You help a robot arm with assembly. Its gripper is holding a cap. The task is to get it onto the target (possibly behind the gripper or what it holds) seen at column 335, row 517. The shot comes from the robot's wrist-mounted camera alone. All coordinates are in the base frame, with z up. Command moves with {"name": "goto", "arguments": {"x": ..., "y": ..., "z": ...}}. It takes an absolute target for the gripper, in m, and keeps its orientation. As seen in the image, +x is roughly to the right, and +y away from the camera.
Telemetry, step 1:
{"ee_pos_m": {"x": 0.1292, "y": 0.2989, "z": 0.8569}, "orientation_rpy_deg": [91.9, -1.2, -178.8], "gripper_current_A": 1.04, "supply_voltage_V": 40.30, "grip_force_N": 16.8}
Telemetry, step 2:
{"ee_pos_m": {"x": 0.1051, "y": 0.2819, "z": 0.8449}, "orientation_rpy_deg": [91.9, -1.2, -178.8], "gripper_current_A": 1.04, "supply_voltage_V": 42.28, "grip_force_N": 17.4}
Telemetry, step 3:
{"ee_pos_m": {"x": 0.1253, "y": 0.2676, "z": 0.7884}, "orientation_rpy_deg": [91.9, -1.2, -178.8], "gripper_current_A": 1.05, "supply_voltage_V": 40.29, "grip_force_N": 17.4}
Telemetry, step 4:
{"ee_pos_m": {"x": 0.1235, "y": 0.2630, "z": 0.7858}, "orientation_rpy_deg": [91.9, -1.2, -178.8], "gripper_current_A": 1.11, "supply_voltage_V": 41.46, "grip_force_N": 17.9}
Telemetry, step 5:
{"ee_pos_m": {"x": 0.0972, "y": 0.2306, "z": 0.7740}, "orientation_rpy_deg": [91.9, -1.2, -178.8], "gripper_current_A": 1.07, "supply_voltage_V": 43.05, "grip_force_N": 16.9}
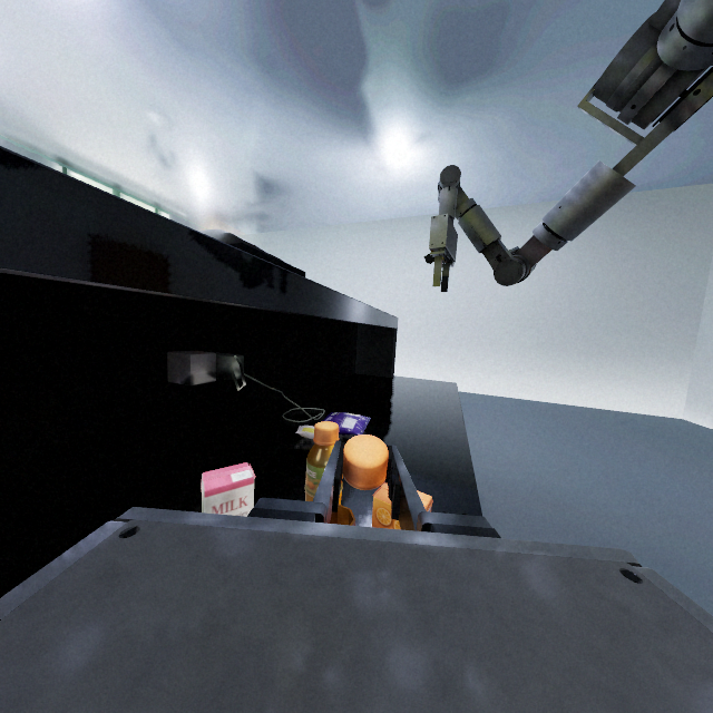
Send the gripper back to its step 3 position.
{"name": "goto", "arguments": {"x": 0.1253, "y": 0.2676, "z": 0.7884}}
